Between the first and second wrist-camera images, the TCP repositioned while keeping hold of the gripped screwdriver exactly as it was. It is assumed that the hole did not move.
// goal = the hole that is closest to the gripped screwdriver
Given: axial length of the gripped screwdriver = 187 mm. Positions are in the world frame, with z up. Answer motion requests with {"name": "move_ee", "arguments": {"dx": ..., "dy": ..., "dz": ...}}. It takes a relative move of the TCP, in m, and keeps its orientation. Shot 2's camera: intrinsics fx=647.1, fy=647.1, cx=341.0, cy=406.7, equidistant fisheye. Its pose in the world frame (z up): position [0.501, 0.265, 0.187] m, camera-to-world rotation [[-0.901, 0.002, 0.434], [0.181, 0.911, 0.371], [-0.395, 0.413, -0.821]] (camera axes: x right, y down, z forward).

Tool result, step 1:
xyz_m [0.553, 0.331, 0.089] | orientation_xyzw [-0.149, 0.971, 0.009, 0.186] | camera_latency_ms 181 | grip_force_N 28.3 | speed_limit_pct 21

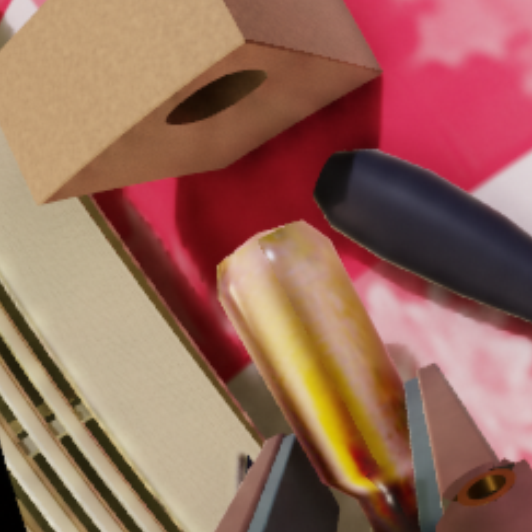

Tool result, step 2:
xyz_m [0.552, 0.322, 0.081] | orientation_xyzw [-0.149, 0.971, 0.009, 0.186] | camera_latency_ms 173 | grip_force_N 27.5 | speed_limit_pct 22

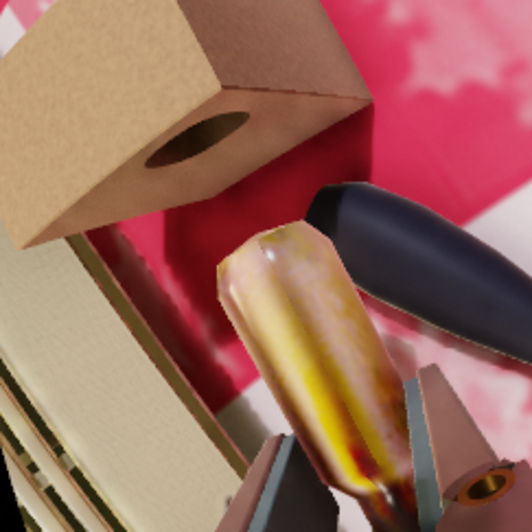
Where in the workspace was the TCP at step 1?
[0.553, 0.331, 0.089]
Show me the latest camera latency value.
173 ms
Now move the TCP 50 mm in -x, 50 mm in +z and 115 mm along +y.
{"name": "move_ee", "arguments": {"dx": -0.050, "dy": 0.115, "dz": 0.050}}
